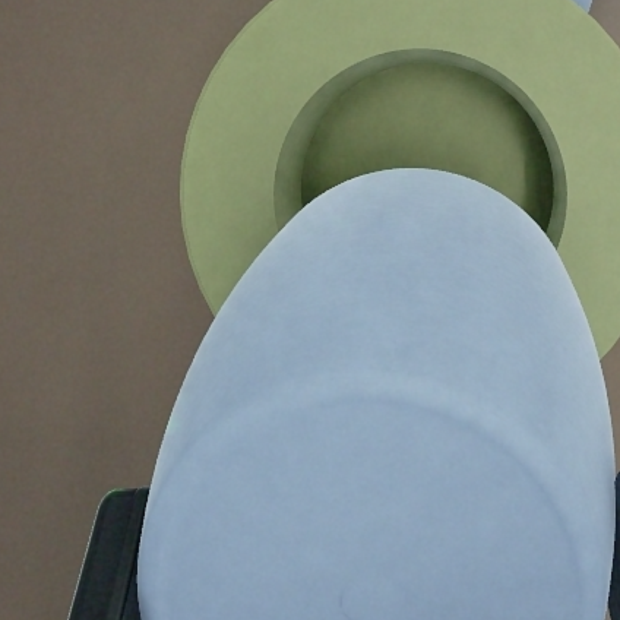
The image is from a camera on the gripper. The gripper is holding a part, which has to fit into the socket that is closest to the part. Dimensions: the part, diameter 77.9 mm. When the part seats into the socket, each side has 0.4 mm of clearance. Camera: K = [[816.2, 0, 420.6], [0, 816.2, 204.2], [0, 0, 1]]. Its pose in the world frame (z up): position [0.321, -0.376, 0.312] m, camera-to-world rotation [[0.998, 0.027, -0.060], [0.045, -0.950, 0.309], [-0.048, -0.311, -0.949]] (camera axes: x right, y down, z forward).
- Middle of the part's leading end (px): (412, 330)
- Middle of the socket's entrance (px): (418, 197)
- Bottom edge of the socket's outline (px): (418, 342)
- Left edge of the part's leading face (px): (250, 329)
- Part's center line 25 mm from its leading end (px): (406, 365)
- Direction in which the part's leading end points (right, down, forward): [0.04, -0.14, 0.99]
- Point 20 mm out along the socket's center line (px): (413, 201)

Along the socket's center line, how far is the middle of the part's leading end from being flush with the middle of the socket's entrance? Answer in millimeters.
Can't tell exactly from nearly end-on: roughly 16 to 39 mm. A side view would settle it.
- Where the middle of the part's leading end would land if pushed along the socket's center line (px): (419, 309)

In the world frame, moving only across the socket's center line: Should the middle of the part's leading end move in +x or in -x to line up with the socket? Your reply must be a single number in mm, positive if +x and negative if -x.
-0.9

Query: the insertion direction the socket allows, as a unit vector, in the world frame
[0.00, 0.37, -0.93]

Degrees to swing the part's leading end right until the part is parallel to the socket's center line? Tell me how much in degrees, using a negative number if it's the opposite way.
1

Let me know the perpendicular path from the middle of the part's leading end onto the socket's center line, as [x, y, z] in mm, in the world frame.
[-0.9, 28.2, 11.3]

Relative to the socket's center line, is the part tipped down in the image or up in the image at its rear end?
Down

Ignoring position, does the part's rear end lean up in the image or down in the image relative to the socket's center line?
Down

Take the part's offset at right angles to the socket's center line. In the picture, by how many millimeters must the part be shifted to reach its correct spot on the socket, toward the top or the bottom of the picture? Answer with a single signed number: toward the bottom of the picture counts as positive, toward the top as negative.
-30.4 mm

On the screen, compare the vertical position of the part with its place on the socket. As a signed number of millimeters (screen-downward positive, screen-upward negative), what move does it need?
-30.4 mm
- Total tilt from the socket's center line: 4 deg
